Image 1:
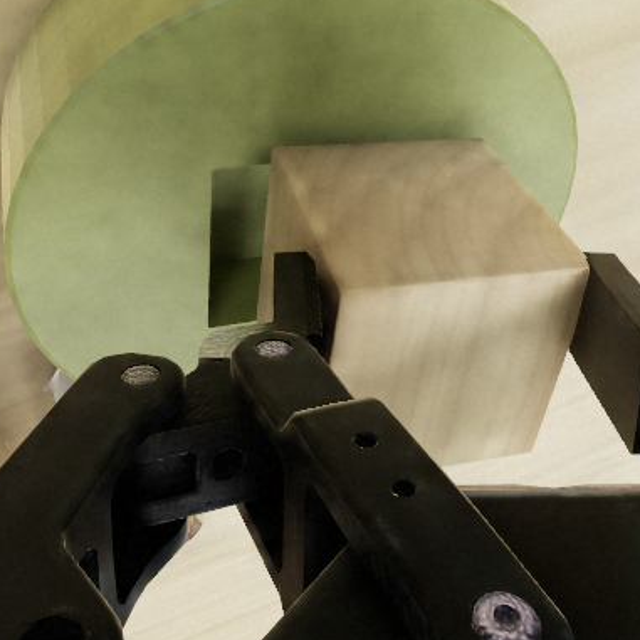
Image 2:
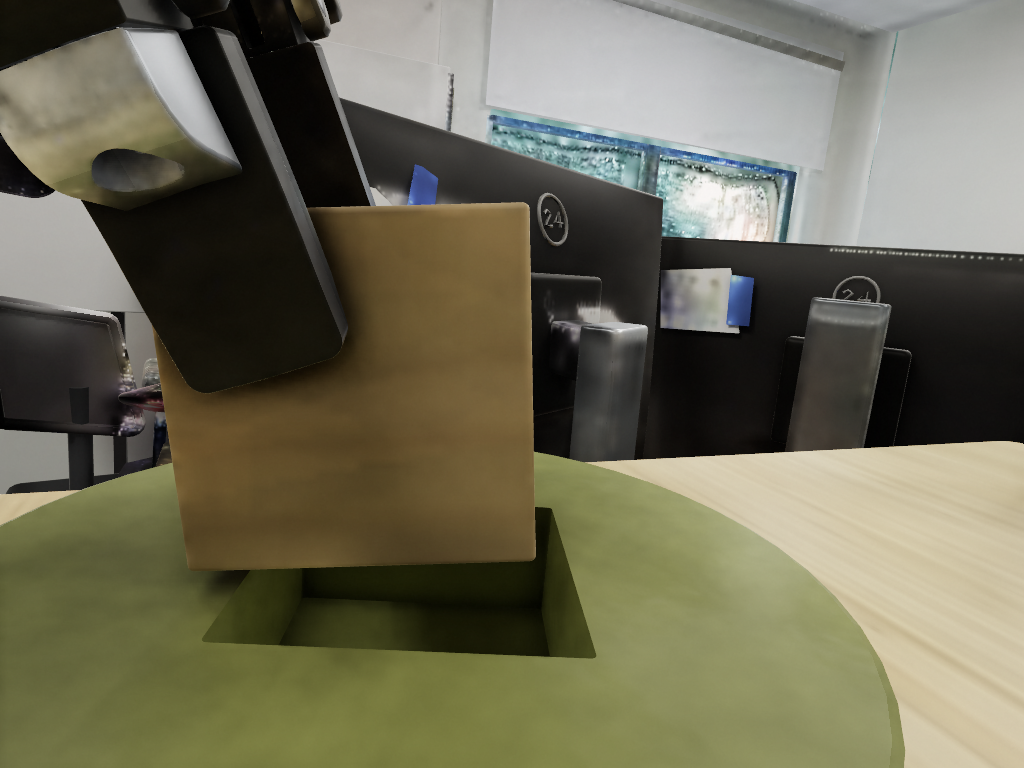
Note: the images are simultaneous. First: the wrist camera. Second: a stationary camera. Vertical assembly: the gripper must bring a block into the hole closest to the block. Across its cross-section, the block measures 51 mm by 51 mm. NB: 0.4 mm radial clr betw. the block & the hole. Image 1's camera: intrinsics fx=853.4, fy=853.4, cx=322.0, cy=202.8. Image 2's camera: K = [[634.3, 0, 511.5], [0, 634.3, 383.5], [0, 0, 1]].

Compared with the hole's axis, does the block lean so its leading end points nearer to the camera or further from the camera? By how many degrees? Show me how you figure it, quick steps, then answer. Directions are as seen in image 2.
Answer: If it were straight, the block would be seen about 68° from end-on
It's seen about 68° from end-on
Its back end leans 68 - 68 = 0°
Final answer: 0 degrees
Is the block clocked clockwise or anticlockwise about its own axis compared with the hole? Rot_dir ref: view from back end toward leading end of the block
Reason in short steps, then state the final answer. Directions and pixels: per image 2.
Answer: Across its leading end, its midline runs from x=253, y=503 to x=529, y=495
Matched to the hole, that would run from x=251, y=505 to x=528, y=493
So it's rolled about 2° clockwise
Final answer: clockwise
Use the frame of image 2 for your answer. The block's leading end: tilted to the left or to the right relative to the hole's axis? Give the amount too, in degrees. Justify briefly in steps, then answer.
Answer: Leading end at x=391, y=499
50 mm back along its center line: x=371, y=221
If it were straight, that would be at x=406, y=222
The difference has a component of 34.3 px to the left
At about 6.04 px/mm, that's 34.3 / 6.04 = 5.7 mm
Its back end leans asin(5.7 / 50) = 7° that way, so its leading end points to the right
Final answer: 7 degrees right
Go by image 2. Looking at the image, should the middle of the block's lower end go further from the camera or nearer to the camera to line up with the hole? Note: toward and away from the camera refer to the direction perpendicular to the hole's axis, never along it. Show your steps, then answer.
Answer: Image 2: leading end at x=391, y=499, hole at x=419, y=558
Image 1: leading end at x=365, y=233, hole at x=313, y=242
Let g be the gap along the axis, d the offset away from image 2's camera, and s the offset to the right in image 2
s ≈ -5.6 mm
In image 2 it looks 10.3 mm out along the axis: 0.89 g + 0.45 d + 0.01 s = 10.3
In image 1 it looks 12.5 mm across the axis (right is positive): 0.96 d - 0.29 s = 12.5
Solving: g = 5.9 mm, d = 11.3 mm
Final answer: nearer
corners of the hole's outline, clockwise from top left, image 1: x=211, y=169, x=428, y=148, x=394, y=300, x=207, y=328
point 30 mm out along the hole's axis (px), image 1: x=350, y=332
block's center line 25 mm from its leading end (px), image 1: x=402, y=299
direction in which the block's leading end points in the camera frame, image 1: [-0.28, -0.54, 0.79]
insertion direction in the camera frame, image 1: [-0.28, -0.63, 0.72]
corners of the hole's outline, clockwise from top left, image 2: x=305, y=493, x=551, y=507, x=597, y=658, x=199, y=642
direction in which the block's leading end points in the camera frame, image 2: [0.02, 0.98, 0.22]
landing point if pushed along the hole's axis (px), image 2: x=389, y=529
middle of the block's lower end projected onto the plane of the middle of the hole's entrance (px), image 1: x=357, y=217
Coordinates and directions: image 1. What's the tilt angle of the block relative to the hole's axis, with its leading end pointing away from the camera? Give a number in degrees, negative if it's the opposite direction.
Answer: 6
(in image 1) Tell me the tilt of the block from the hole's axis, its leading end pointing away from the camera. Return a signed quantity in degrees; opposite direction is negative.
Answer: 6
